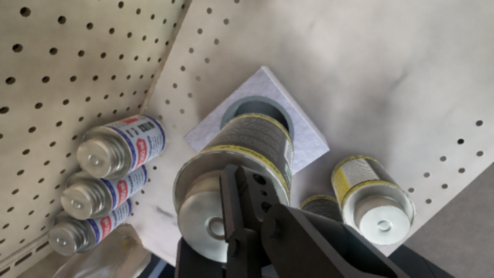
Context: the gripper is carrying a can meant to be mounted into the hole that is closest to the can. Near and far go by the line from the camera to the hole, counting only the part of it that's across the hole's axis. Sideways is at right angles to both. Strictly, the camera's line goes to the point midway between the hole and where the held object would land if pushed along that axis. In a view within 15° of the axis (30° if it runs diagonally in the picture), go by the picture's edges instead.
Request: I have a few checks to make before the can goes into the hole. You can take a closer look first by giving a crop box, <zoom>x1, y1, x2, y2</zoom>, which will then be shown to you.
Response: <zoom>180, 70, 370, 260</zoom>
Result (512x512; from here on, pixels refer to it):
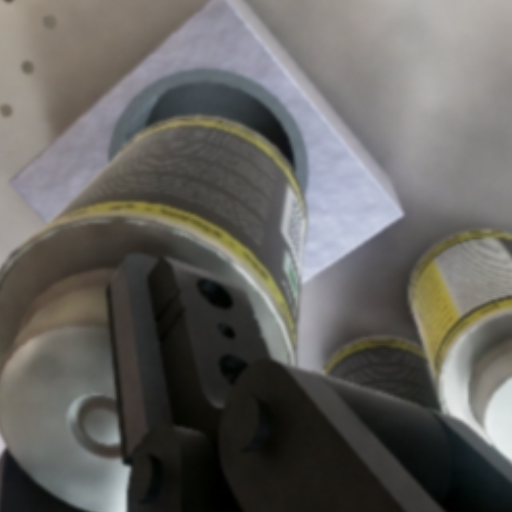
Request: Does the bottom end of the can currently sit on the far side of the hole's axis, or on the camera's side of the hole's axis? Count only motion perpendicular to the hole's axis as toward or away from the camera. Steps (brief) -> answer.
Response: Leading end at x=201, y=217, hole at x=205, y=170
Gap along the axis ≈ 60.1 mm
Pushed straight in, it lands at x=225, y=167
Its miss has a component of 12.3 px towards the camera
Scale that way ≈ 2.37 px/mm
Offset = 12.3 / 2.37 = 5.2 mm
Answer: camera's side
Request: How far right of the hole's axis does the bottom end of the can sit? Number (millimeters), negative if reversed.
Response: +6.6
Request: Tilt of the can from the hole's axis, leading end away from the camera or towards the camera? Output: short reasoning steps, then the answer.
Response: Leading end at x=201, y=217
50 mm back along its center line: x=165, y=294
If it were straight, that would be at x=168, y=285
The difference has a component of 10.0 px away from the camera
At about 3.68 px/mm, that's 10.0 / 3.68 = 2.7 mm
Its tail end leans asin(2.7 / 50) = 3° that way, so its leading end points towards the camera
Answer: towards
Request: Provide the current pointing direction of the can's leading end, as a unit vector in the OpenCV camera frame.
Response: [0.21, -0.33, 0.92]
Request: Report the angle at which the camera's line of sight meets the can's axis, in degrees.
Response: 25°
